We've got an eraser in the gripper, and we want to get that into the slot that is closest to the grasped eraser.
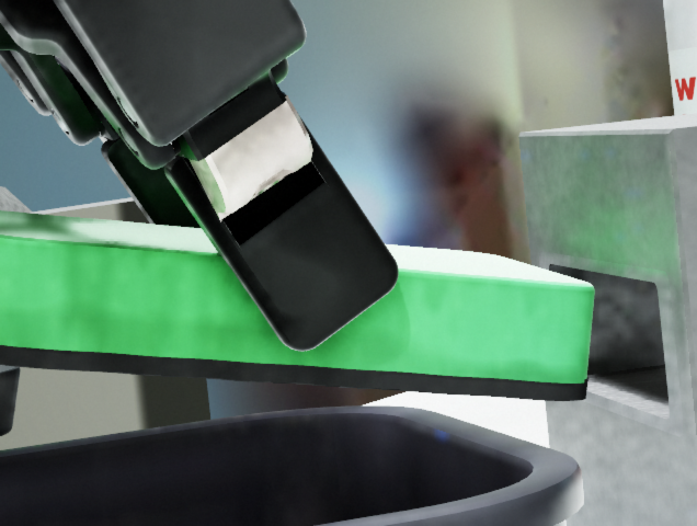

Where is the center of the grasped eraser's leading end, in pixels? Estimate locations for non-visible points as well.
(544, 323)

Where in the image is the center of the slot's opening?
(604, 336)

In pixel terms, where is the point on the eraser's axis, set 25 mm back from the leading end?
(415, 314)

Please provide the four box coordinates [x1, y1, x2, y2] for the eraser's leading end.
[491, 255, 605, 401]

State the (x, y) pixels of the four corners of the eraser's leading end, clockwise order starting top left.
(502, 255), (605, 285), (592, 401), (491, 357)

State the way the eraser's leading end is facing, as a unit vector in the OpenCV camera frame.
[0.94, 0.08, 0.33]

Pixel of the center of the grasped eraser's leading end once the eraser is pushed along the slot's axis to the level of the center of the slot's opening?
(584, 318)

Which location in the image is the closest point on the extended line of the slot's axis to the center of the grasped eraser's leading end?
(563, 341)

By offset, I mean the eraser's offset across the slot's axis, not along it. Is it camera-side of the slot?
No.

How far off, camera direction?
10.1 mm too far from the camera.

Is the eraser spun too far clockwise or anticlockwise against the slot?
clockwise

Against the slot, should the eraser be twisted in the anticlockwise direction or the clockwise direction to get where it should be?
anticlockwise

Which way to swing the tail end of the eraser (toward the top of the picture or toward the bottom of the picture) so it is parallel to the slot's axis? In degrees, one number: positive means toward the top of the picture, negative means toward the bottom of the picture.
-11

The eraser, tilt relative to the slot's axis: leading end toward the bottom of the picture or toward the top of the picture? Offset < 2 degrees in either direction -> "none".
down

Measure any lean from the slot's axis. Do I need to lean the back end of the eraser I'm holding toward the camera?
No.
